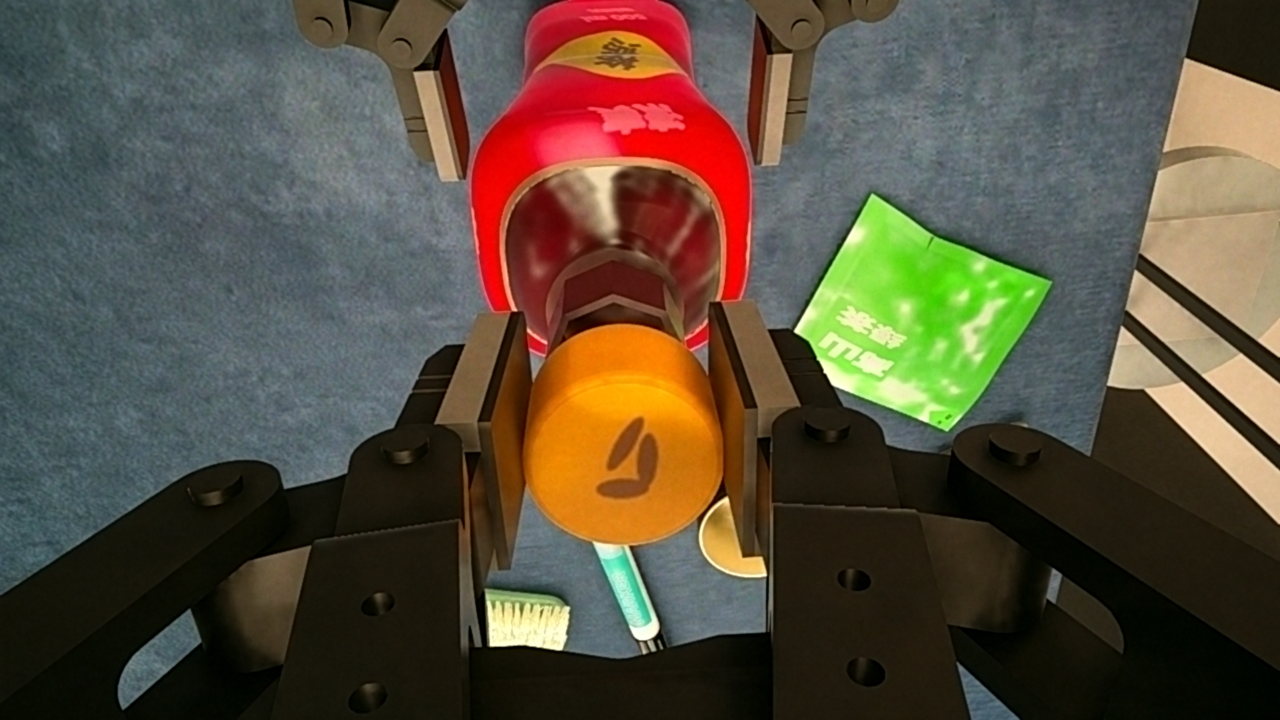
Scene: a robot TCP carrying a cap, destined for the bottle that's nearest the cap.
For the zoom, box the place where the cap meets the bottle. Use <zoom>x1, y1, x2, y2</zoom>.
<zoom>460, 200, 790, 530</zoom>
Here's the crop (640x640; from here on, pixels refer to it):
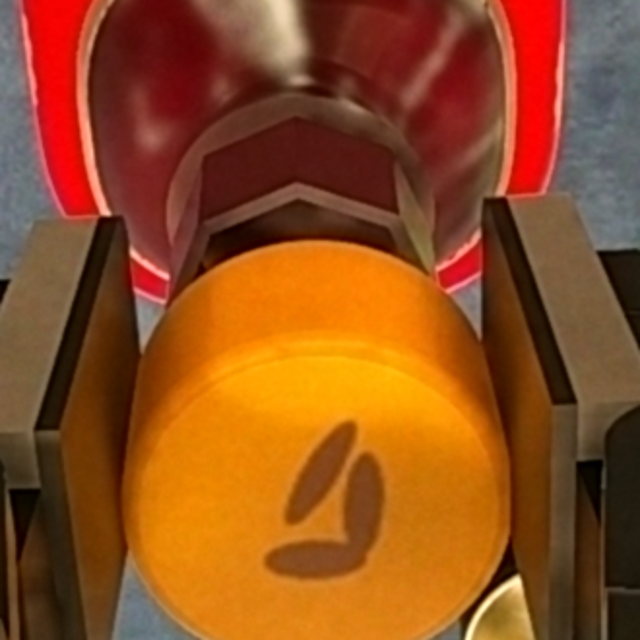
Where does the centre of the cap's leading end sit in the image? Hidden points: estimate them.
x=313, y=403
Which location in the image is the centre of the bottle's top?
x=303, y=306
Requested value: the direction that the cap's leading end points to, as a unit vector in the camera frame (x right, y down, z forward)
[-0.04, -0.43, 0.90]
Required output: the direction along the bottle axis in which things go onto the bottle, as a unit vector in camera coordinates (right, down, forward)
[-0.04, -0.51, 0.86]
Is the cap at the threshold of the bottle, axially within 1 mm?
No
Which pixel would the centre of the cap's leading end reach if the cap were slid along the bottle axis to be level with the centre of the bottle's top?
x=311, y=325
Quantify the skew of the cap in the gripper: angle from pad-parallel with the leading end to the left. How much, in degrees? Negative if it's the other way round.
1
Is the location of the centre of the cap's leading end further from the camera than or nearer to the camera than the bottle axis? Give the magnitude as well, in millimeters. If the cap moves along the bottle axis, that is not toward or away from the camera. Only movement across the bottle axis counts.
Further, 2.0 mm
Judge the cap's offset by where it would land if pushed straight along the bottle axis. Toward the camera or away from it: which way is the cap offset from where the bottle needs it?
Away
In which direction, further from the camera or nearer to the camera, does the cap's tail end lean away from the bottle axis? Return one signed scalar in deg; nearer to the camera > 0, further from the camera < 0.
6
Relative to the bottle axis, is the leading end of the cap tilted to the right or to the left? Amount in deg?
0°
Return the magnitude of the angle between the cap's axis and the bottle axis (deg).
6°
